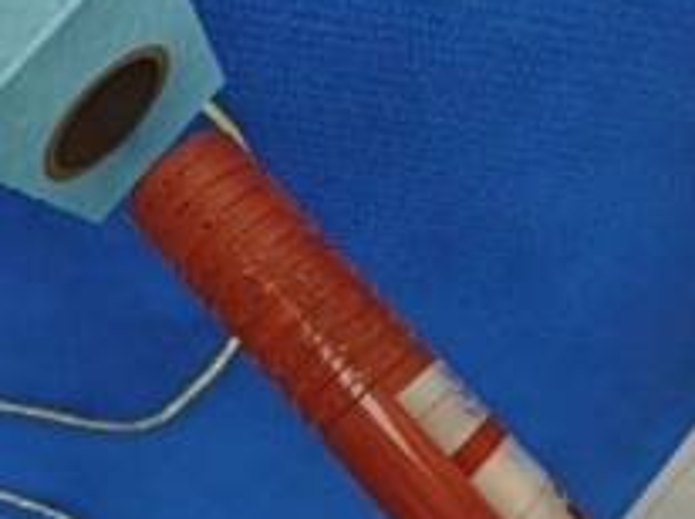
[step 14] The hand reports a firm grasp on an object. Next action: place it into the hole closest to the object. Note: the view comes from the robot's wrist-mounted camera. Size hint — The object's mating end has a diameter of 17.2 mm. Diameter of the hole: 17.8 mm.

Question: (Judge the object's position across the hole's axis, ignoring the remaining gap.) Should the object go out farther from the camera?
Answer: No

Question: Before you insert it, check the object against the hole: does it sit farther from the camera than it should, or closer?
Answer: Farther

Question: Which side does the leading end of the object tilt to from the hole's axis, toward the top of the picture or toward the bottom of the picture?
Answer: up

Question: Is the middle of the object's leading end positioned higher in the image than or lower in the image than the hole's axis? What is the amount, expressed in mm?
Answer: 0 mm

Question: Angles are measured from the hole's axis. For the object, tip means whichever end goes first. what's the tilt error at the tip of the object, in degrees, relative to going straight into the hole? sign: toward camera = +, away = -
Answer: -8°

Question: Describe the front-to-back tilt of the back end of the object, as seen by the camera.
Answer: Leaning toward the camera
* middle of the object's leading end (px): [179, 173]
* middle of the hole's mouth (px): [109, 114]
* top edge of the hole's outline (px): [157, 61]
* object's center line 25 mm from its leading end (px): [308, 318]
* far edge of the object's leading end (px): [197, 190]
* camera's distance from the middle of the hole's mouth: 10.6 cm
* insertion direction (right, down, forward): [-0.77, -0.64, 0.02]
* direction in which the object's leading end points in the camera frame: [-0.67, -0.72, 0.18]
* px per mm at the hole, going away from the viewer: 3.0
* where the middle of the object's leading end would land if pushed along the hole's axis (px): [114, 120]
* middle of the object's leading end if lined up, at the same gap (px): [176, 169]
